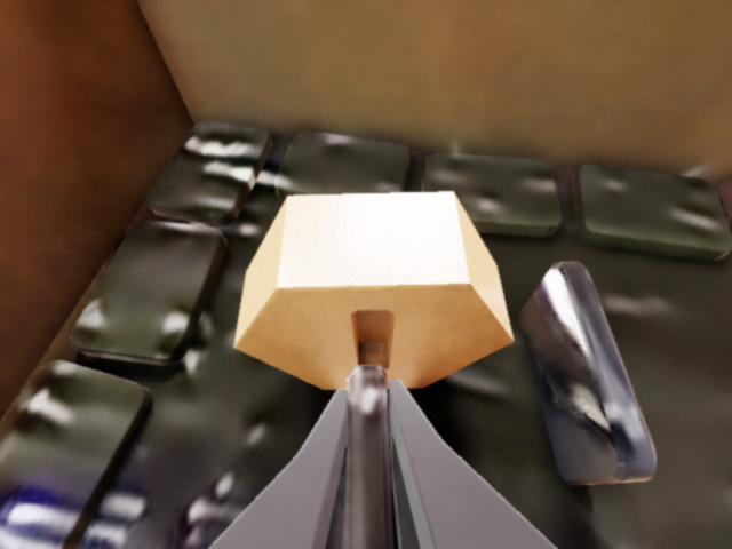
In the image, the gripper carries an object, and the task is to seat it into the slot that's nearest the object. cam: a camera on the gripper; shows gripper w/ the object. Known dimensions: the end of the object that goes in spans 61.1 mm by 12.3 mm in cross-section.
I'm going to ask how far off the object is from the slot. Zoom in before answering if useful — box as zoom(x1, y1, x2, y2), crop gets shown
zoom(180, 189, 540, 549)
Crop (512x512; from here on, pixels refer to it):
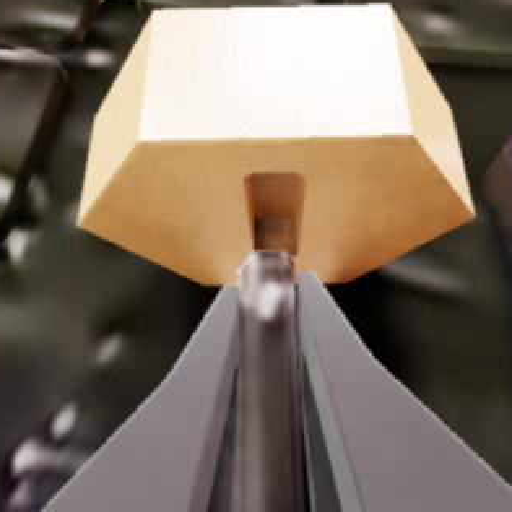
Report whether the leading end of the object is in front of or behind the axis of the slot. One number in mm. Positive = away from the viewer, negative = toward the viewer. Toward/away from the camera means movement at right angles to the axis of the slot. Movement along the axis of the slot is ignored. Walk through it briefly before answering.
Leading end at (268,266), slot at (275,223)
Gap along the axis ≈ 12.4 mm
Pushed straight in, it lands at (267,219)
Its miss has a component of 3.8 px toward the viewer
Scale that way ≈ 1.33 px/mm
Offset = 3.8 / 1.33 = 2.9 mm
So: -2.9
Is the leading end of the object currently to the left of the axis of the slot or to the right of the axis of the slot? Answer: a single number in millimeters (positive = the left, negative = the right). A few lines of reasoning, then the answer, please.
Leading end at (268,266), slot at (275,223)
Gap along the axis ≈ 12.4 mm
Pushed straight in, it lands at (267,219)
Its miss has a component of 8.0 px to the left
Scale that way ≈ 3.79 px/mm
Offset = 8.0 / 3.79 = 2.1 mm
So: 2.1
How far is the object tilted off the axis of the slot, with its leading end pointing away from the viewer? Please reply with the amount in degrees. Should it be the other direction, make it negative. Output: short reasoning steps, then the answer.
If it were straight, the object would be seen about 74° from end-on
It's seen about 81° from end-on
Its tail end leans 81 - 74 = 7° away from the viewer, so its leading end points toward the viewer
So: -7
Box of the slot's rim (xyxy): [242, 171, 308, 258]
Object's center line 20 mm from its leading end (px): (270,353)
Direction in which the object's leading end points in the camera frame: [-0.02, -0.91, 0.41]
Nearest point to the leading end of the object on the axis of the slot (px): (276,269)
